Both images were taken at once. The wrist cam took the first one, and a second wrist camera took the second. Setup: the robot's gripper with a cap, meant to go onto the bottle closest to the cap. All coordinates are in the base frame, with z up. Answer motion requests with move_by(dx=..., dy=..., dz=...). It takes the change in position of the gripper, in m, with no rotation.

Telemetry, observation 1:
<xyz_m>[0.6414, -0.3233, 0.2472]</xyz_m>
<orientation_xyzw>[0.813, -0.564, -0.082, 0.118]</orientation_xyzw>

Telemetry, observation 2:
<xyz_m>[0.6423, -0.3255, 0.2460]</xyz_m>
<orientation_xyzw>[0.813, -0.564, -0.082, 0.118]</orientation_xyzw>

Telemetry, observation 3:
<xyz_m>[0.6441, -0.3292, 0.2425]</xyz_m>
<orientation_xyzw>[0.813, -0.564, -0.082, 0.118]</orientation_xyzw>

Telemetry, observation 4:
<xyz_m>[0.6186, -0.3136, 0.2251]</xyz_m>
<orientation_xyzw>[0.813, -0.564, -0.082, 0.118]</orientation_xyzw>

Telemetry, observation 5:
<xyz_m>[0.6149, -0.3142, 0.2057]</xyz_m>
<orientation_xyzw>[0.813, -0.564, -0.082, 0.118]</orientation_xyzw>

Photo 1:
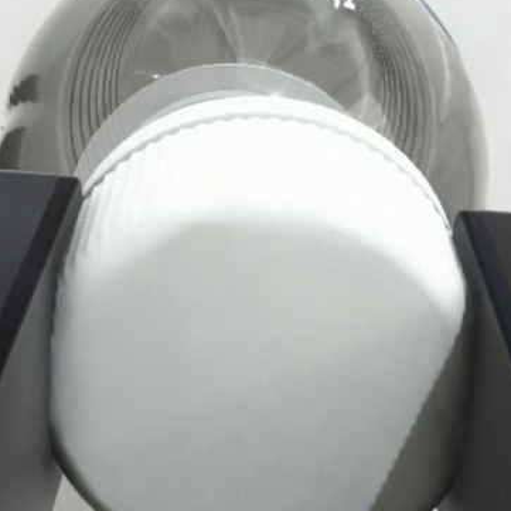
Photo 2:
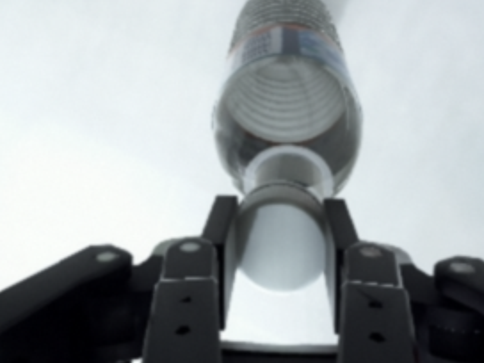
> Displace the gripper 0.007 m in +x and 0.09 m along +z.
move_by(dx=0.0070, dy=0.0000, dz=0.0900)

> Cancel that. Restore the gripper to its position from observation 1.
move_by(dx=0.0265, dy=-0.0091, dz=0.0415)
